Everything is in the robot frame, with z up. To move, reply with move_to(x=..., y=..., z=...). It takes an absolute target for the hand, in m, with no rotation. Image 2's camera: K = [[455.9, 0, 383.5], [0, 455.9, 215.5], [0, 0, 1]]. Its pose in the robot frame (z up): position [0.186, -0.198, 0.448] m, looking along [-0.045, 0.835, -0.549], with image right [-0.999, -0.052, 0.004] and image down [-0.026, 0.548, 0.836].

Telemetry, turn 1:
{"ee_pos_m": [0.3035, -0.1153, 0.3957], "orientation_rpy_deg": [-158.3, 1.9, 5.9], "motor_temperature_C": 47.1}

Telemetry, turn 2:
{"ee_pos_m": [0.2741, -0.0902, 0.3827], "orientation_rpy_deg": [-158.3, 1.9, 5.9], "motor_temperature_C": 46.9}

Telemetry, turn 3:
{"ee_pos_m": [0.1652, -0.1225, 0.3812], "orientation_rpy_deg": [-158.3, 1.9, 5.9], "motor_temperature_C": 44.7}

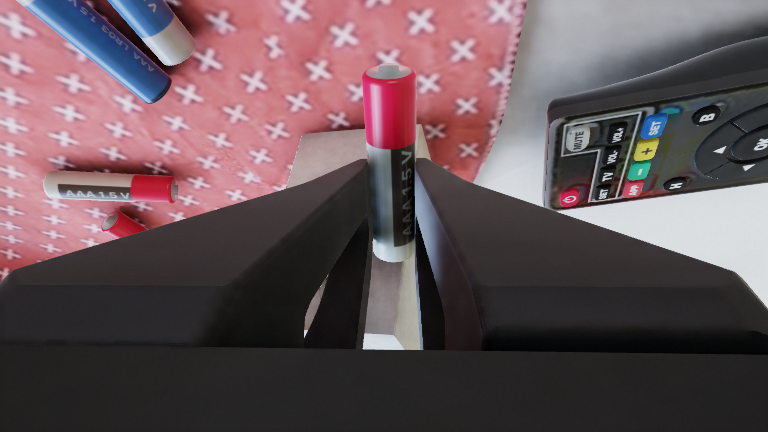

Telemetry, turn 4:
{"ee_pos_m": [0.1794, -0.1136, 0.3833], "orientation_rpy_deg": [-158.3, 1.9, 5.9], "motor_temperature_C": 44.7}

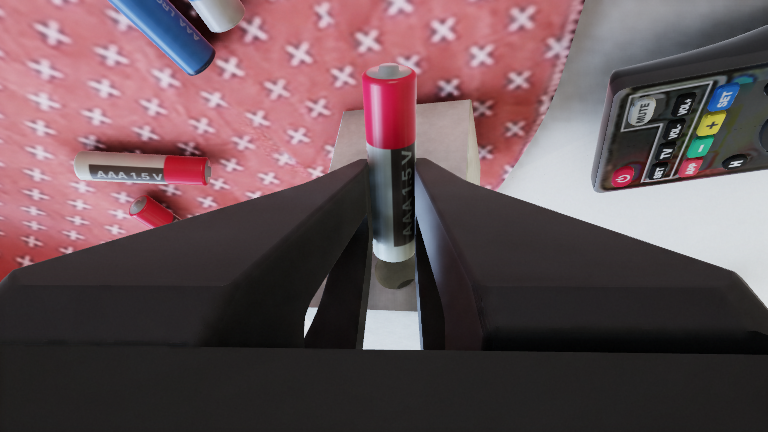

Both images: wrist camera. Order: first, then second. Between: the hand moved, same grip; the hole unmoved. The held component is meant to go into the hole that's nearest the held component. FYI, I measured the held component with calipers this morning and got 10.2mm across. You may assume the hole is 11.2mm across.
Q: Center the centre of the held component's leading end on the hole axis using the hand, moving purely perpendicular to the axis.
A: move_to(x=0.1800, y=-0.1134, z=0.3859)
